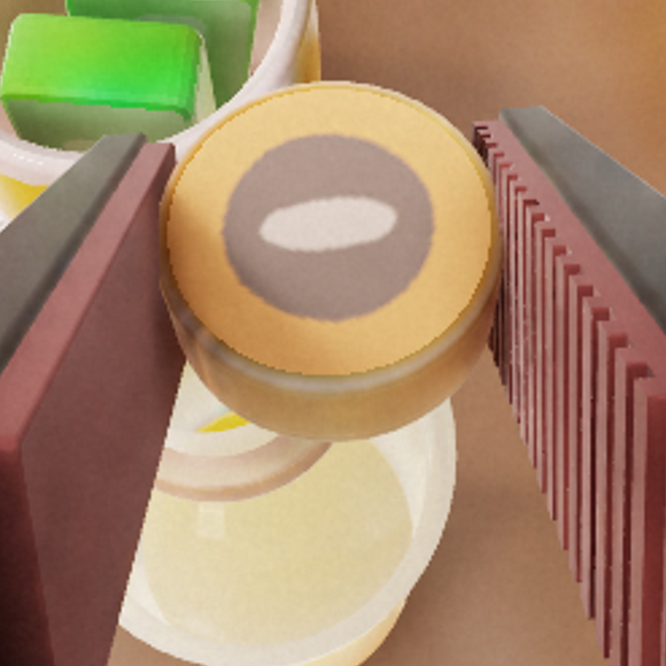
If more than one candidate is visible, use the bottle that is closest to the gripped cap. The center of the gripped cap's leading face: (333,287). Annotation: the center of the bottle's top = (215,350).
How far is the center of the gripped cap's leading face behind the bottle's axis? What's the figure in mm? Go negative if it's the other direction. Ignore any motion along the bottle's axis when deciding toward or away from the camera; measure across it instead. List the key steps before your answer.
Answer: Lower end at (333,287), bottle at (215,350)
Gap along the axis ≈ 25.8 mm
Pushed straight on, it lands at (334,362)
Its miss has a component of 33.5 px toward the viewer
Scale that way ≈ 7.91 px/mm
Offset = 33.5 / 7.91 = 4.2 mm
=> -4.2

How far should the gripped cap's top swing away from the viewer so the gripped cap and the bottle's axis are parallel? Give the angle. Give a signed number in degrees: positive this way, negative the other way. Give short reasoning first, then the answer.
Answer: If it were straight, the gripped cap would be seen about 20° from end-on
It's seen about 25° from end-on
Its top leans 25 - 20 = 5° away from the viewer, so its lower end points toward the viewer
=> -5

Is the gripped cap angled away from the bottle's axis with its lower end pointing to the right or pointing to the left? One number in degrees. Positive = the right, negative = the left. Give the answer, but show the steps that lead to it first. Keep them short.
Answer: Lower end at (333,287)
10 mm back along its center line: (329,242)
If it were straight, that would be at (332,249)
The difference has a component of 1.1 px to the left
At about 10.78 px/mm, that's 1.1 / 10.78 = 0.1 mm
Its top leans asin(0.1 / 10) = 1° that way, so its lower end points to the right
=> 1
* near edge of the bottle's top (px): (237,485)
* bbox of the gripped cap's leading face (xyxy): [173, 149, 495, 443]
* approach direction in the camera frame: [0.02, 0.36, 0.93]
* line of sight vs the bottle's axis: 18°
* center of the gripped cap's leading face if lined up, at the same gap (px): (190,273)
